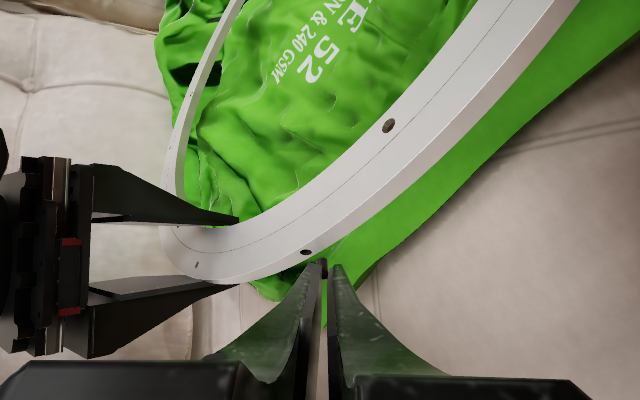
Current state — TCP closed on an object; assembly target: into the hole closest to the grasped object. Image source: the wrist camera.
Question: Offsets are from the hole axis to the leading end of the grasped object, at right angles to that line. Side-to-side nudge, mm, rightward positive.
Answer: -6.0 mm
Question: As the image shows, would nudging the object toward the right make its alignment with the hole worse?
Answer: Yes
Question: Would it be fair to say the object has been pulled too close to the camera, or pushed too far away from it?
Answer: pushed
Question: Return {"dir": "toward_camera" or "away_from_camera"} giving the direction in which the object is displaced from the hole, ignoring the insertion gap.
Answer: {"dir": "away_from_camera"}
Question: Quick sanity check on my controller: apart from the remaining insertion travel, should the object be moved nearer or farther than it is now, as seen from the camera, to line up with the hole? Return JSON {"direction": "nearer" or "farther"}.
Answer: {"direction": "nearer"}
